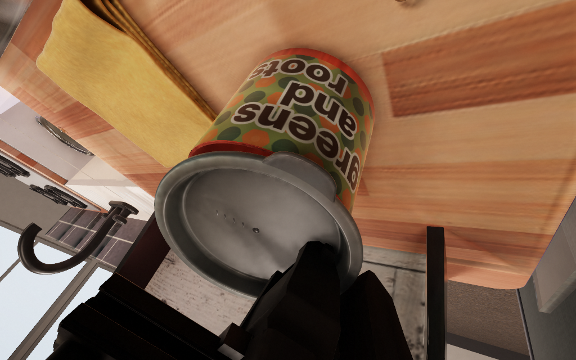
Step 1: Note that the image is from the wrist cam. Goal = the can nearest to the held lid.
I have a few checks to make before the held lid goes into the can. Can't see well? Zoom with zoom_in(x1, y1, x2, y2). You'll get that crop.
zoom_in(80, 20, 420, 360)
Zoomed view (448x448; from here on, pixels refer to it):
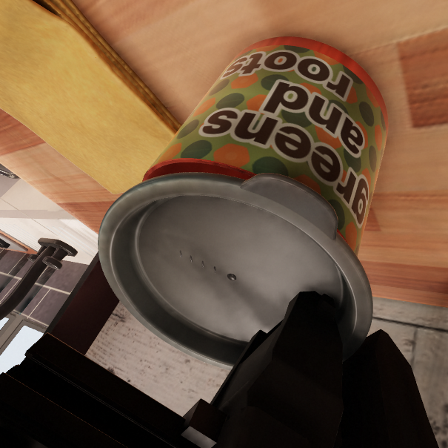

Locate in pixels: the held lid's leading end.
(235, 279)

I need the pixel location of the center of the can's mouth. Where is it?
(243, 240)

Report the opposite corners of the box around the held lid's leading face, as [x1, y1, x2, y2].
[133, 183, 348, 345]

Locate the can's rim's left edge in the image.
(144, 194)

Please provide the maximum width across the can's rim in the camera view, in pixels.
221

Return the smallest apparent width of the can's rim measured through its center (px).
95

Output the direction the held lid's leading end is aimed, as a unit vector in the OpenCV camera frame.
[0.23, -0.57, 0.79]

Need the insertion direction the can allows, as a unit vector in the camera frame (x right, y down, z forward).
[0.35, -0.78, 0.52]

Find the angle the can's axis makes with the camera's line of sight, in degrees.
65.8

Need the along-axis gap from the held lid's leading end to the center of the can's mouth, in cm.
1.3

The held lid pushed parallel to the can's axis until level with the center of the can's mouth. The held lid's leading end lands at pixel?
(255, 236)

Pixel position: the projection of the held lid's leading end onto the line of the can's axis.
(223, 280)

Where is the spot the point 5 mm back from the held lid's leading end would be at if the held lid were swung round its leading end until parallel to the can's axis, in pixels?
(227, 297)

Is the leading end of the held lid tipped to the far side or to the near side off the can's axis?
far side

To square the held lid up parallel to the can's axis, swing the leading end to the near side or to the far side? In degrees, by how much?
21.1° to the near side

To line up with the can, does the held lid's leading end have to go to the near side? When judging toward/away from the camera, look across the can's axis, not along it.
no
